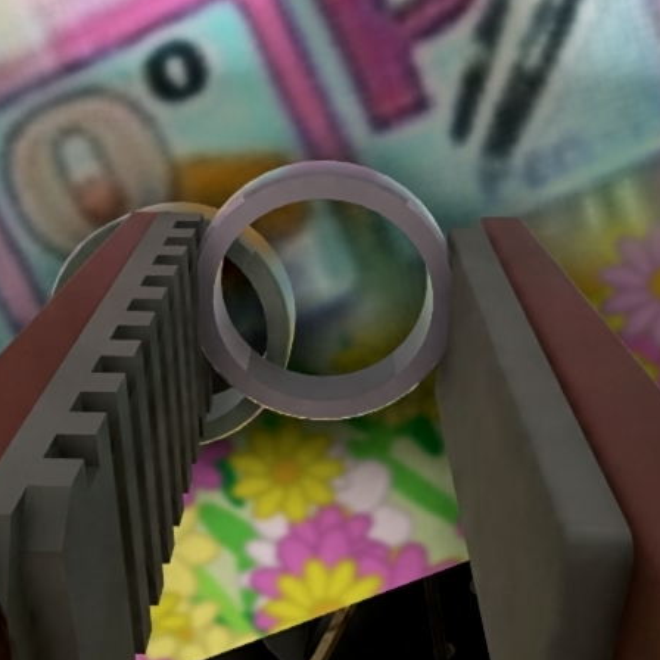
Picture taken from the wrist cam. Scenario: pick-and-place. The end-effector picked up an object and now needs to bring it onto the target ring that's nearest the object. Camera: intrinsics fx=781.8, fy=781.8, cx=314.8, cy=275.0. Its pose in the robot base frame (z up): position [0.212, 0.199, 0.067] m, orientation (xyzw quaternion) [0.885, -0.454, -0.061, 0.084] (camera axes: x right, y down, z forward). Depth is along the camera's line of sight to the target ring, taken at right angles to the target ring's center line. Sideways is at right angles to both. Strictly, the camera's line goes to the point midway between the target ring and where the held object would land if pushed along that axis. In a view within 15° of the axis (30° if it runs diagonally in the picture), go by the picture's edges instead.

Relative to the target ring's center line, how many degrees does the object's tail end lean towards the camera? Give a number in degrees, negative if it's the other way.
-8

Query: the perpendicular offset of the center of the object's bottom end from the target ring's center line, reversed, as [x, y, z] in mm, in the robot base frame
[-13.5, 9.4, 0.0]

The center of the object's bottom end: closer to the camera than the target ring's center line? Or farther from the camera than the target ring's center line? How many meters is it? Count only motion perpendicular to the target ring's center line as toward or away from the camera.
Closer, 0.0118 m

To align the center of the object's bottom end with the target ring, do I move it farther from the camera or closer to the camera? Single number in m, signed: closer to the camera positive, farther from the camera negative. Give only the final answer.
-0.0118

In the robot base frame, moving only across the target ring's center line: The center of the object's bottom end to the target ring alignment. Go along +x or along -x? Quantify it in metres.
-x, 0.0135 m

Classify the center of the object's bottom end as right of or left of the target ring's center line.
Right

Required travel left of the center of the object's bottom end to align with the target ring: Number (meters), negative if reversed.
0.0114

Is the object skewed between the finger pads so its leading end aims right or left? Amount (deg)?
0°

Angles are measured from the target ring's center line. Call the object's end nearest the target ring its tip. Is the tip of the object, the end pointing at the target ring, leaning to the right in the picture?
No

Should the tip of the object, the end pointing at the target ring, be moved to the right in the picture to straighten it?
Yes

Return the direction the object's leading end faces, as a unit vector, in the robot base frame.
[0.13, 0.10, -0.99]

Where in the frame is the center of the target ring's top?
(167, 334)

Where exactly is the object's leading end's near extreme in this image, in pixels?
(383, 173)

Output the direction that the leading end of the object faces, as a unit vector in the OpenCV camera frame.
[0.03, -0.36, 0.93]

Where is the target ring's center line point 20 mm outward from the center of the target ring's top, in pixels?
(109, 409)

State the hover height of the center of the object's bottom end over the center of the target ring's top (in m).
0.0021 m

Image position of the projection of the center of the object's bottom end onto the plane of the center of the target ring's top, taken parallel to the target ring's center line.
(324, 280)
